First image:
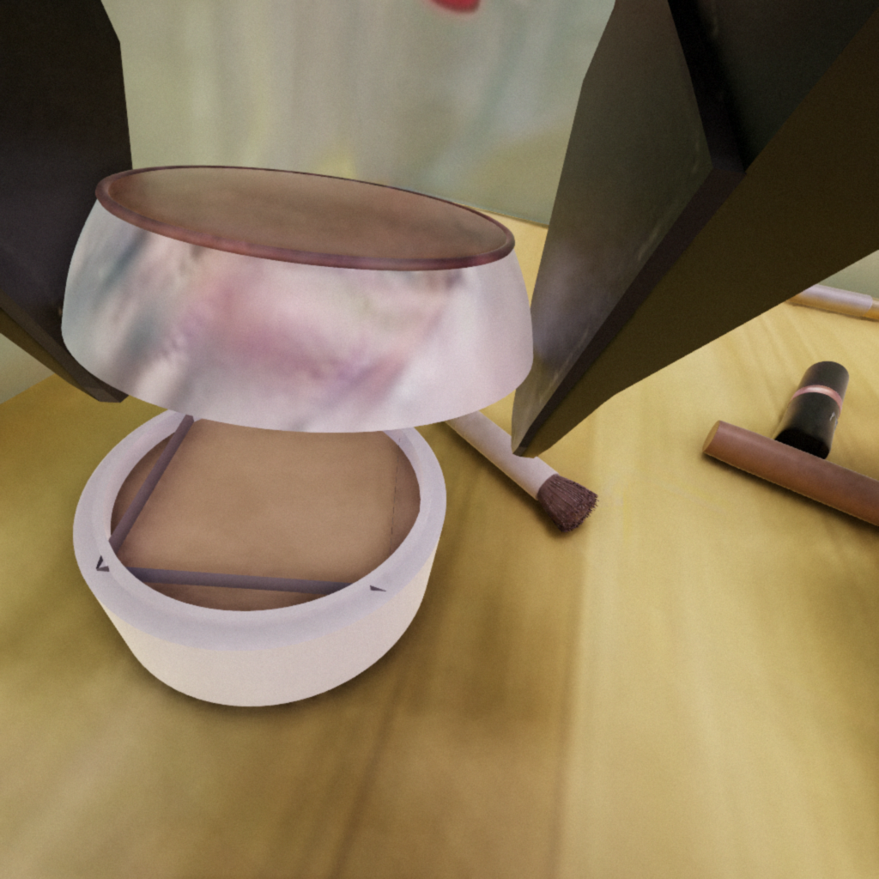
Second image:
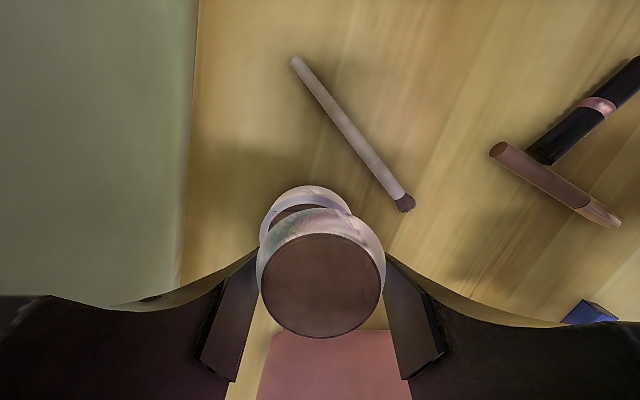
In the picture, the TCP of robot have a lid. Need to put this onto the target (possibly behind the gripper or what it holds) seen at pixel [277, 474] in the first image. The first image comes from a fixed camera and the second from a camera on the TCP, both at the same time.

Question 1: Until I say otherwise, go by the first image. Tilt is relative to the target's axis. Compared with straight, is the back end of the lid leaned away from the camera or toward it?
Away from the camera
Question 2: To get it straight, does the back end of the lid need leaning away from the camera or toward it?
Toward the camera
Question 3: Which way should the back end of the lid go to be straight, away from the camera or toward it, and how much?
Toward the camera, 7 degrees.
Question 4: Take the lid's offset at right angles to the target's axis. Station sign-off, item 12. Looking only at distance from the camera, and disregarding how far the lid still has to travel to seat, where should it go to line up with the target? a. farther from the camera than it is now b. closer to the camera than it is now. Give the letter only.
b
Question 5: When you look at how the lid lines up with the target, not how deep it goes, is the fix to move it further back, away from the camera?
No
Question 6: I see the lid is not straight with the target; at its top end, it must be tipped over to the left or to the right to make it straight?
It must be tipped to the left.
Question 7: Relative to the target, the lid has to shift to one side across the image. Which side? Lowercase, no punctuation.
left
